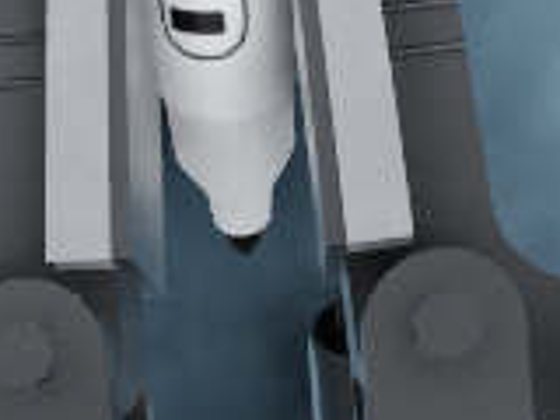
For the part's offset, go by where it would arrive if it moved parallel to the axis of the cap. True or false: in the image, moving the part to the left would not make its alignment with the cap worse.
False
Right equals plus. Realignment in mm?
13.6 mm
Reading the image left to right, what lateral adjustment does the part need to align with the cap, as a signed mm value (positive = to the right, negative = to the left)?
+13.6 mm
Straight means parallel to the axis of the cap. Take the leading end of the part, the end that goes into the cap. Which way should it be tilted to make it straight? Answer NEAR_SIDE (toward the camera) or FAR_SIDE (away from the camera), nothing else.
NEAR_SIDE
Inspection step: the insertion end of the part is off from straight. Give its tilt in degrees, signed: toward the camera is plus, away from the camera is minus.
-14°
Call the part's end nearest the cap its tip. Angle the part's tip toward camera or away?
toward
